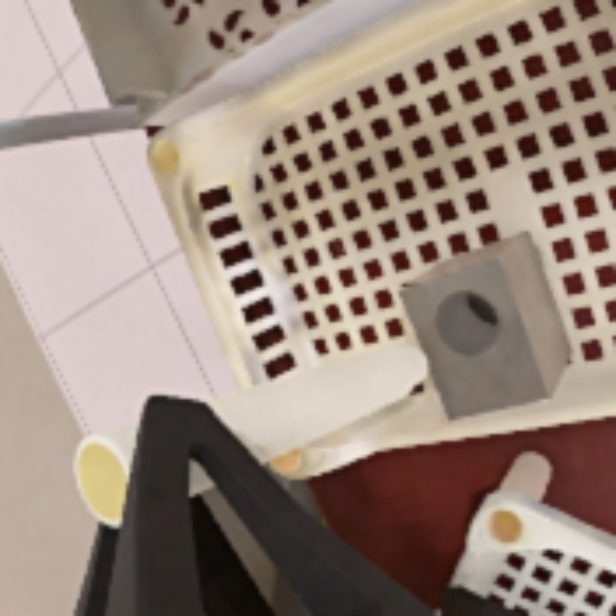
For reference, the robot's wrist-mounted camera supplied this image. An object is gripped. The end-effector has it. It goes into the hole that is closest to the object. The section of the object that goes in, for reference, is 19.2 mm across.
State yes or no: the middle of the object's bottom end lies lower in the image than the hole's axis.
Yes
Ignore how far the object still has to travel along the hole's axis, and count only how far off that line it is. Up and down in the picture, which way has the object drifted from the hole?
Down
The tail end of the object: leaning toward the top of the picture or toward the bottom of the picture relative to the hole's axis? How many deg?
Up, 9.8°
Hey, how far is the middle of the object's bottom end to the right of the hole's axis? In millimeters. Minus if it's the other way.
-14.8
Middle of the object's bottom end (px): (409, 365)
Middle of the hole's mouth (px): (466, 324)
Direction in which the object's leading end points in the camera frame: [0.64, -0.19, 0.74]
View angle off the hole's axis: 25.0°
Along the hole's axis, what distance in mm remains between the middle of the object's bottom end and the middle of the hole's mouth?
Hard to tell from this far: about 0 to 20 mm. A closer look would settle it.
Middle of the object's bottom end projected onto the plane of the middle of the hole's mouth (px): (425, 350)
